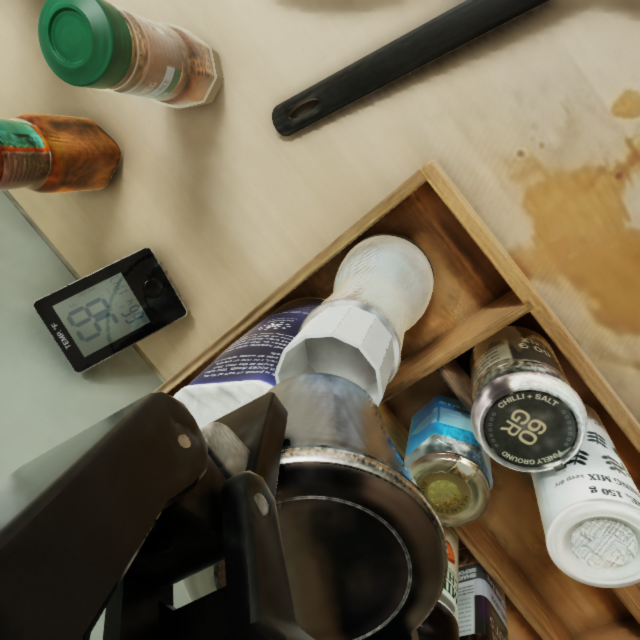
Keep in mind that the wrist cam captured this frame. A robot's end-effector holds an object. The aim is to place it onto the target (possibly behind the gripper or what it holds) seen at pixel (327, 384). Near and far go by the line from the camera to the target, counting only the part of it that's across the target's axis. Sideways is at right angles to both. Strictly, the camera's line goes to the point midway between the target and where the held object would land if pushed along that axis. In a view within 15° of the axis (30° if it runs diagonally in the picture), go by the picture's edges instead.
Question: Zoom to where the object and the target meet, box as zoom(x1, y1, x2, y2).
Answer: zoom(80, 290, 430, 640)
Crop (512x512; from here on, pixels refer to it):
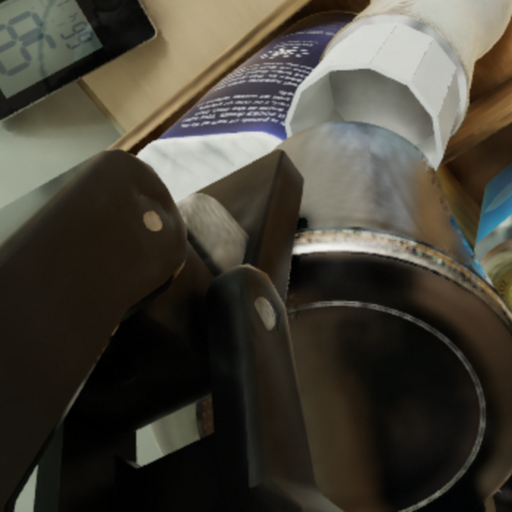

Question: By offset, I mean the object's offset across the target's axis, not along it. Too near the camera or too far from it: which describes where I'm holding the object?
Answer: Too far from it.

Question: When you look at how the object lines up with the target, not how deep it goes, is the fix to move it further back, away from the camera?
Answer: No

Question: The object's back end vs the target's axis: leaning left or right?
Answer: right

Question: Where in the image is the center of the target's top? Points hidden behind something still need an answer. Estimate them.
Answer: (361, 138)

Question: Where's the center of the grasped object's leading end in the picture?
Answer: (346, 209)

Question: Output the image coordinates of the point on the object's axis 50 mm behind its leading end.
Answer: (342, 364)

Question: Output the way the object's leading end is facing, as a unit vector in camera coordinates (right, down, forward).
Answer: [0.01, -0.33, 0.94]

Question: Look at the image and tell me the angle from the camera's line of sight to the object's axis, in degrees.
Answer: 32 deg

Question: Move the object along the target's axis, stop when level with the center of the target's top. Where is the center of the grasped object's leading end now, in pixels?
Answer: (361, 181)
